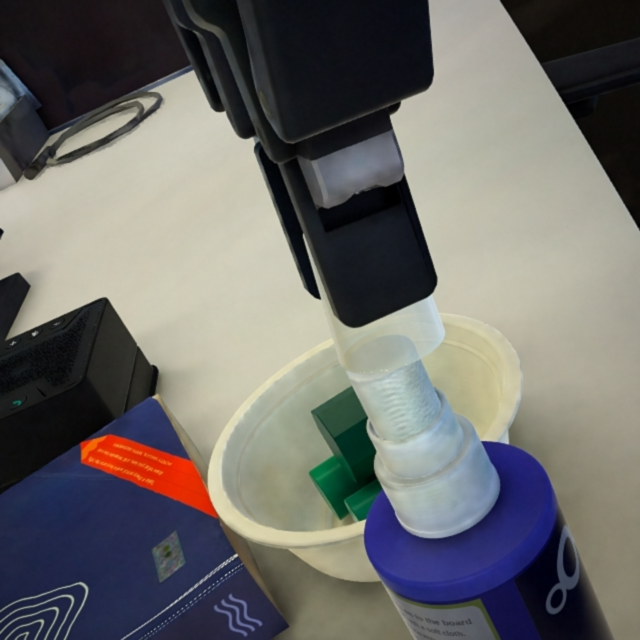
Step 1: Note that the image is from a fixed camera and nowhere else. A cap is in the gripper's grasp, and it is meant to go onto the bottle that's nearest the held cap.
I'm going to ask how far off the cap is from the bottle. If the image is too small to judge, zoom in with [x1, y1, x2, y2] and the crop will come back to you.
[310, 280, 490, 460]
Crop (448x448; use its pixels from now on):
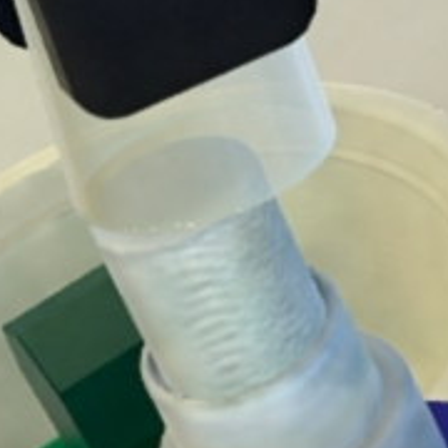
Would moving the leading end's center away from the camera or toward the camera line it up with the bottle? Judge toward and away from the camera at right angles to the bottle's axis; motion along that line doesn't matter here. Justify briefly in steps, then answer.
Leading end at (204, 165), bottle at (170, 189)
Gap along the axis ≈ 4.9 mm
Pushed straight on, it lands at (224, 206)
Its miss has a component of 38.7 px toward the camera
Scale that way ≈ 5.7 px/mm
Offset = 38.7 / 5.7 = 6.8 mm
Answer: Away
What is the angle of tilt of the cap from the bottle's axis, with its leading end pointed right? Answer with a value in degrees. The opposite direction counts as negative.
-7
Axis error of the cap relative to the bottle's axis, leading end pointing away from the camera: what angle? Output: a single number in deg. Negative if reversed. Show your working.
If it were straight, the cap would be seen about 59° from end-on
It's seen about 66° from end-on
Its upper end leans 66 - 59 = 7° away from the camera, so its leading end points toward the camera
Answer: -7
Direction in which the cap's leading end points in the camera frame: [0.31, 0.88, 0.35]
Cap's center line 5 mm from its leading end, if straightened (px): (183, 121)
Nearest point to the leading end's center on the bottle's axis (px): (150, 149)
